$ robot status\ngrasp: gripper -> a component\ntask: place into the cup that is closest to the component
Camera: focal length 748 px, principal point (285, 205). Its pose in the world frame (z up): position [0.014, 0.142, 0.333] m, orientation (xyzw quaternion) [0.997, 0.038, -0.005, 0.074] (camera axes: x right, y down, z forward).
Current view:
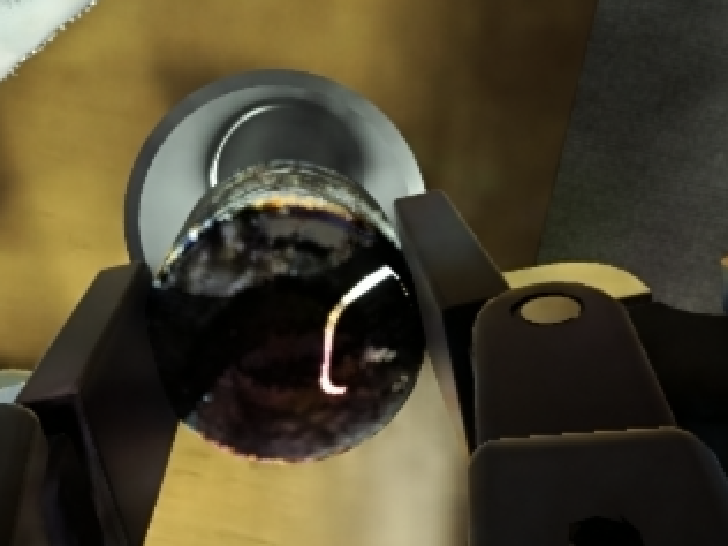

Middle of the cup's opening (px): (275, 223)
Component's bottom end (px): (287, 268)
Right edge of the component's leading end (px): (398, 268)
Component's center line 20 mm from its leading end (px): (287, 314)
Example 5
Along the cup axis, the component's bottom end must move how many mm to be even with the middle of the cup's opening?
Unclear from nearly end-on: about 12 to 27 mm. A look from the side would settle it.
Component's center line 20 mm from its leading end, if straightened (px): (285, 300)
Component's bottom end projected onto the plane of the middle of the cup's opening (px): (288, 247)
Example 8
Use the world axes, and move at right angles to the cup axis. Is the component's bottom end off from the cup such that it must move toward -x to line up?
Yes
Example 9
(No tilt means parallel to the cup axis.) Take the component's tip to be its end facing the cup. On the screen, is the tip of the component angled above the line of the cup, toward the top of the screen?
Yes
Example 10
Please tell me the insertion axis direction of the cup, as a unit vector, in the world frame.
[0.00, 0.00, -1.00]
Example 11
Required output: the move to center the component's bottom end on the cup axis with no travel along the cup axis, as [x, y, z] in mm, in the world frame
[-2.9, 4.6, 0.0]
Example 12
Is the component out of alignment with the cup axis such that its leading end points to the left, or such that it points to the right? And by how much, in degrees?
1° left
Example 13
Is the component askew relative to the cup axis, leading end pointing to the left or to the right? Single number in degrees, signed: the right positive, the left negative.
-1
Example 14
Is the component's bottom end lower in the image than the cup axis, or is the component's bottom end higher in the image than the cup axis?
Lower
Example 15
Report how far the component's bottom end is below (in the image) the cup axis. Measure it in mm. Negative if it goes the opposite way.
4.8
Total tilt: 6°
